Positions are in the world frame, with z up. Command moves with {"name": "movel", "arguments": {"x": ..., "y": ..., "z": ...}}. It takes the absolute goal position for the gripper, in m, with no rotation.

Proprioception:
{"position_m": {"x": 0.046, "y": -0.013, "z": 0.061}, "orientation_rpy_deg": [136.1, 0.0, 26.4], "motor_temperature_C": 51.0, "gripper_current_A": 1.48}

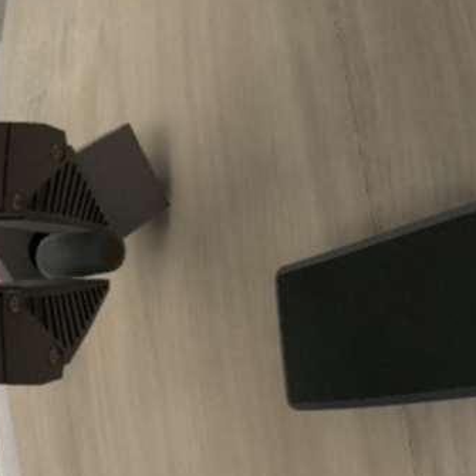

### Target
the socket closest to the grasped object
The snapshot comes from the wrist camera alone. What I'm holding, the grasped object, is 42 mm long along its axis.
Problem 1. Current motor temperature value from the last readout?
51.0 C
